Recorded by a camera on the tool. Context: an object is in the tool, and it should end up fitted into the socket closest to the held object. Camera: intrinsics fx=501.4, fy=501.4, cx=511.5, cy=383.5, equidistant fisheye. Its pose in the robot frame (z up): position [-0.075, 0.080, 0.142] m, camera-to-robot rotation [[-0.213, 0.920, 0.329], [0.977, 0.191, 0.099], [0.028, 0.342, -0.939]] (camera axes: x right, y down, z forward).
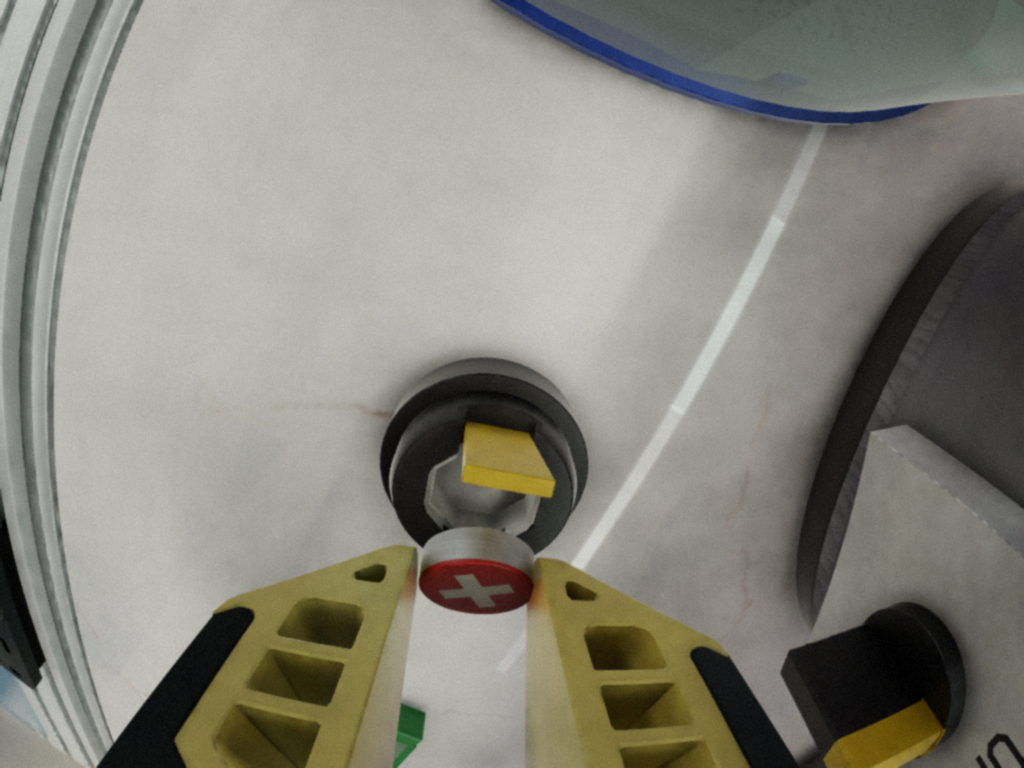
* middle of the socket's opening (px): [481, 507]
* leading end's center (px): [478, 556]
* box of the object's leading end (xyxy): [423, 525, 534, 581]
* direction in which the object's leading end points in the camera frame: [0.02, -0.64, 0.77]
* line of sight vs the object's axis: 59.6 degrees
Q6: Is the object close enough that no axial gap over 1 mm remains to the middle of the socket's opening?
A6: no
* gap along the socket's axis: 18 mm
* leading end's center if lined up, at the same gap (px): [478, 556]
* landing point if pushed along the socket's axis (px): [481, 507]
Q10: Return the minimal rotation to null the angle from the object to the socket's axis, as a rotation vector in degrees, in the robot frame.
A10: [1, -20, 0]
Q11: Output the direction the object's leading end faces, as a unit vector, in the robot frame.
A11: [-0.34, -0.02, -0.94]
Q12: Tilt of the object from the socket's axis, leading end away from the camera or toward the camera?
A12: toward
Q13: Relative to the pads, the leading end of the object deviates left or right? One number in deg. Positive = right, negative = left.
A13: 0.0
